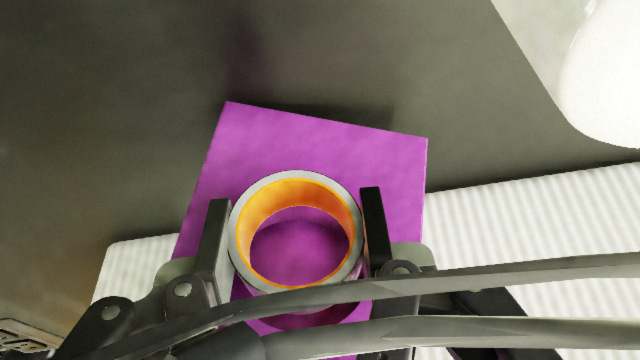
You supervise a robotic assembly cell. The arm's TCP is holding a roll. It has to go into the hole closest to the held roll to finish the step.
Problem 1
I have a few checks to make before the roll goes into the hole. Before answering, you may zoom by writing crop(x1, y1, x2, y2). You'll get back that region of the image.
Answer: crop(140, 90, 410, 360)
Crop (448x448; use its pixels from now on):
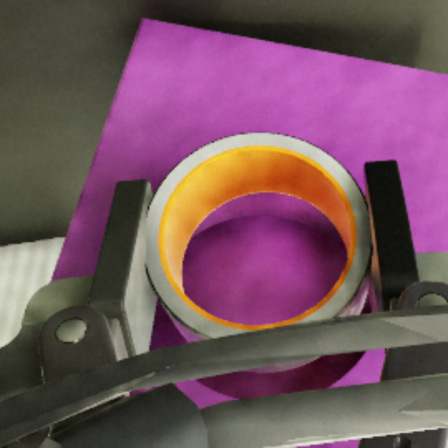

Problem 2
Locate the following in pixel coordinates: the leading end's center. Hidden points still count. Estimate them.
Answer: [265, 269]

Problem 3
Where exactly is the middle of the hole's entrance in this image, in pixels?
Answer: [266, 288]

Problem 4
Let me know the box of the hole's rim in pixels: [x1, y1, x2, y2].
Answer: [149, 189, 381, 402]

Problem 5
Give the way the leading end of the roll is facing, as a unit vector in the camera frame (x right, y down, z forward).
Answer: [0.00, 0.44, 0.90]

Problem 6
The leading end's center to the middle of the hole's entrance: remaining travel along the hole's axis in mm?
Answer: 3.4 mm

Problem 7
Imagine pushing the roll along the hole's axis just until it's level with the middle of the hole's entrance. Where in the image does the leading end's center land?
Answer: [264, 275]

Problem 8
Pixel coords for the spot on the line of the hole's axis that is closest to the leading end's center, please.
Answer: [267, 282]

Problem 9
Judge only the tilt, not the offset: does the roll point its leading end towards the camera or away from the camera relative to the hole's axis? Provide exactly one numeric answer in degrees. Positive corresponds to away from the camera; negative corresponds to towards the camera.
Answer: 6.9

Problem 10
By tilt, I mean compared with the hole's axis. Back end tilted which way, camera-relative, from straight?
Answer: Toward the camera.

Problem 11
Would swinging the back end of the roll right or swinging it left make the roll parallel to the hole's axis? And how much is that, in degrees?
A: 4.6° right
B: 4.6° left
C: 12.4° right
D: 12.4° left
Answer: A

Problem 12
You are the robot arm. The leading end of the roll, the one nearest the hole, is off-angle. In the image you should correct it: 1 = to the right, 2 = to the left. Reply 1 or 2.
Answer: 2

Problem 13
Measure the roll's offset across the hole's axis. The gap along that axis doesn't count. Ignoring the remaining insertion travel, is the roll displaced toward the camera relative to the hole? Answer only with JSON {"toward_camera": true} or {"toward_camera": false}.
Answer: {"toward_camera": false}

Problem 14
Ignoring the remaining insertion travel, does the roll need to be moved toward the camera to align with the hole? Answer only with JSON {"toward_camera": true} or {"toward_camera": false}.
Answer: {"toward_camera": true}
